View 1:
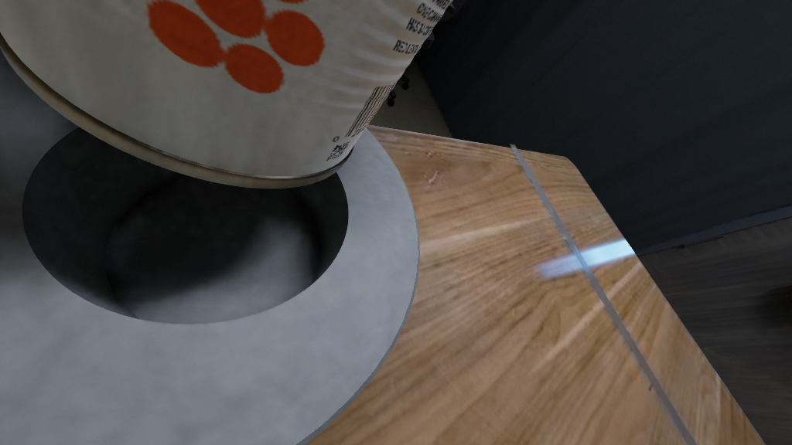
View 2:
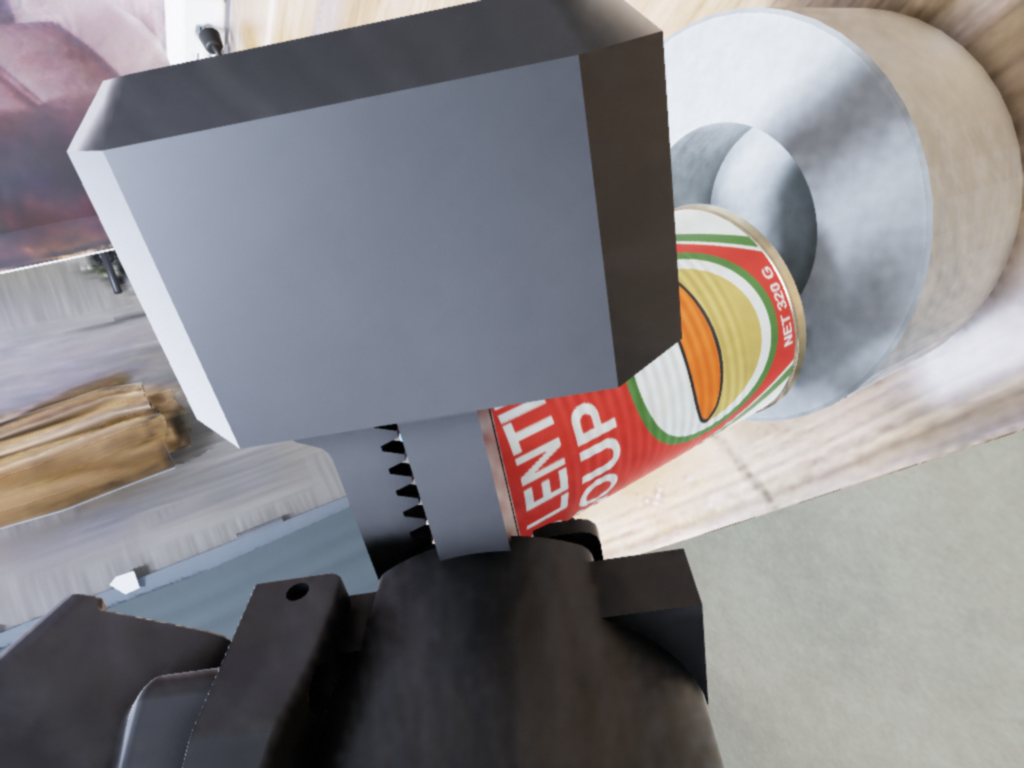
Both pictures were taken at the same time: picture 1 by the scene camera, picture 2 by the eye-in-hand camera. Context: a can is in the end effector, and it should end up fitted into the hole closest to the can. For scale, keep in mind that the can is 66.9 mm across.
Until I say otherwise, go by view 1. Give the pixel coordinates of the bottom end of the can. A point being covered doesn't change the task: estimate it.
(237, 85)
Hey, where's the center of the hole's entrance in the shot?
(232, 193)
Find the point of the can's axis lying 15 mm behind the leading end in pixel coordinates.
(247, 27)
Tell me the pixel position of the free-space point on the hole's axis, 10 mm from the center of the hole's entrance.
(231, 172)
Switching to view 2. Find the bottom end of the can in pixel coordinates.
(712, 311)
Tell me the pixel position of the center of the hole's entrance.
(719, 233)
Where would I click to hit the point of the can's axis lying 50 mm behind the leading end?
(584, 371)
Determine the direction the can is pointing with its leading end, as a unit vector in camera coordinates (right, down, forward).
[0.84, -0.38, 0.40]
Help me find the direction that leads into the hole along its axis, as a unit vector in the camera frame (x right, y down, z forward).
[0.81, -0.28, 0.51]
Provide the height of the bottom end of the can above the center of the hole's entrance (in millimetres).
17 mm
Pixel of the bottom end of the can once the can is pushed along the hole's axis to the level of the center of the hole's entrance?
(747, 299)
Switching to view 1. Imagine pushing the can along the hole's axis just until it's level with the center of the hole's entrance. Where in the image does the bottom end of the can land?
(237, 131)
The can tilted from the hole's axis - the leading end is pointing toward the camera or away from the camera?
Toward
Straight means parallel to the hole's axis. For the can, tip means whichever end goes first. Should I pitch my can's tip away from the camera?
Yes.
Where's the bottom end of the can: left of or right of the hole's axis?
Right
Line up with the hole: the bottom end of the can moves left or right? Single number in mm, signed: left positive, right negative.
2
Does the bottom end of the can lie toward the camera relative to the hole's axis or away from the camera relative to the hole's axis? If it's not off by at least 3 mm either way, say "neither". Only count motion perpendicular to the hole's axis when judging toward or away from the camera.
Away
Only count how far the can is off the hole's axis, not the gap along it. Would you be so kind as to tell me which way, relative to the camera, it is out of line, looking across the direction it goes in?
Away from the camera
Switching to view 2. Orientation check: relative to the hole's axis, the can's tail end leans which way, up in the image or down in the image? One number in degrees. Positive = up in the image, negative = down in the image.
-5
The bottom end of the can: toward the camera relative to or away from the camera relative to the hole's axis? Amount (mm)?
Toward, 4 mm
